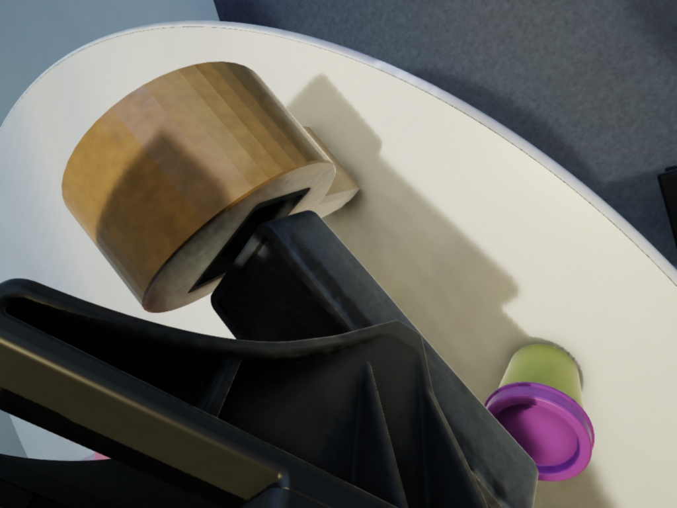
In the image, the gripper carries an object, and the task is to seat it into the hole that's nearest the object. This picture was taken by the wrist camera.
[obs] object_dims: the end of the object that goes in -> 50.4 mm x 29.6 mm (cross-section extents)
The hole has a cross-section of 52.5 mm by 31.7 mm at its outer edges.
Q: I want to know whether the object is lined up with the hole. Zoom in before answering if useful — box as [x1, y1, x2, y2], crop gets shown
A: [130, 170, 390, 430]
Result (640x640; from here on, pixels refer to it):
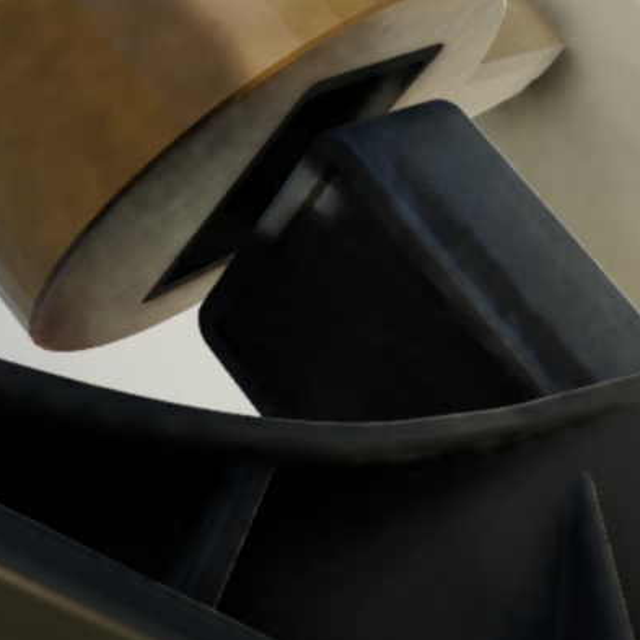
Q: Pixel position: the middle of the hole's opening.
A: (292, 174)
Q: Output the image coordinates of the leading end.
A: (313, 202)
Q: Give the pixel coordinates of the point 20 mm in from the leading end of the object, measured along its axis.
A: (391, 295)
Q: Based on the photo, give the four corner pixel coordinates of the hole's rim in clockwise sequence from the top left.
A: (307, 97), (429, 57), (281, 231), (158, 289)
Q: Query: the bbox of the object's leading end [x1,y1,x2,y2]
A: [188, 90, 439, 314]
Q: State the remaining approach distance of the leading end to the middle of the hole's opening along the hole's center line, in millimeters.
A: 7.9 mm
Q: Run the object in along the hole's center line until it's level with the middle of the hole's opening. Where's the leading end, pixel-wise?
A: (283, 165)
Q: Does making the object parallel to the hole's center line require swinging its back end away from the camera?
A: Yes
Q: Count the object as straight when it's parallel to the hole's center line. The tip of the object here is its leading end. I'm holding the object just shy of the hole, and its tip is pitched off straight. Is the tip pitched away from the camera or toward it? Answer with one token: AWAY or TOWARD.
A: AWAY
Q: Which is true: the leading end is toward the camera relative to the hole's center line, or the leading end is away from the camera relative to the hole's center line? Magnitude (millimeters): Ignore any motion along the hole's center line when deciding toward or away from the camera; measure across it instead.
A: 8.3 mm toward
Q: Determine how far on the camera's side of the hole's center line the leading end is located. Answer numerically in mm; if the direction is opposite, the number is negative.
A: 8.3
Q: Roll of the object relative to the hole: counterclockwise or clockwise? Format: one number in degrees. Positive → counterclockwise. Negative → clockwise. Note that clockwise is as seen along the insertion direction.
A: 0
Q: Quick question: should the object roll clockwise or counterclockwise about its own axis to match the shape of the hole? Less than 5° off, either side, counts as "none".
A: none
